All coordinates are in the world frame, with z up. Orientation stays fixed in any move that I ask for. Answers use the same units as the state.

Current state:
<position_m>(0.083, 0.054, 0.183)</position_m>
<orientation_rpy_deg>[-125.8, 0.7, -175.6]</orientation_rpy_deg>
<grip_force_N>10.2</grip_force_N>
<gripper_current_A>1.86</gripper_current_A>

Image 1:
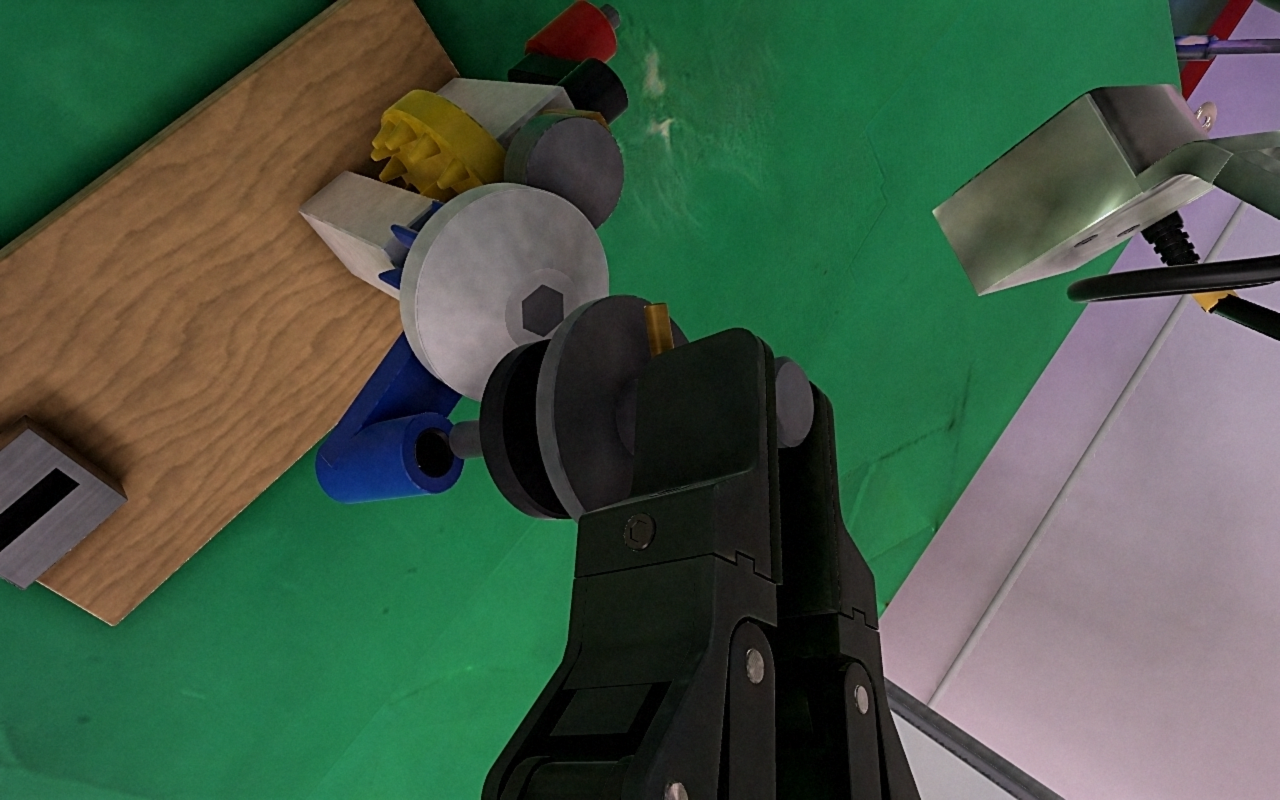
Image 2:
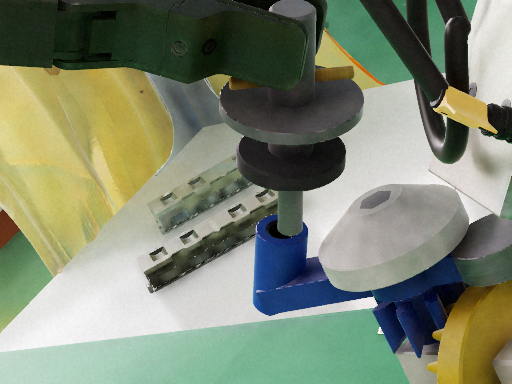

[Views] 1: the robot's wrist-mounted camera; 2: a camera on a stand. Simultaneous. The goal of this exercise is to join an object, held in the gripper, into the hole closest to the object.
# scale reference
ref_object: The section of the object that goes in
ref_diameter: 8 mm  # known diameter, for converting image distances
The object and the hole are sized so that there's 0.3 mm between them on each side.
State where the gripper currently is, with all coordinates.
(0.083, 0.054, 0.183)
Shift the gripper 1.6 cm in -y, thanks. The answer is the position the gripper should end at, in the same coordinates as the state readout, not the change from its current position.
(0.083, 0.038, 0.183)
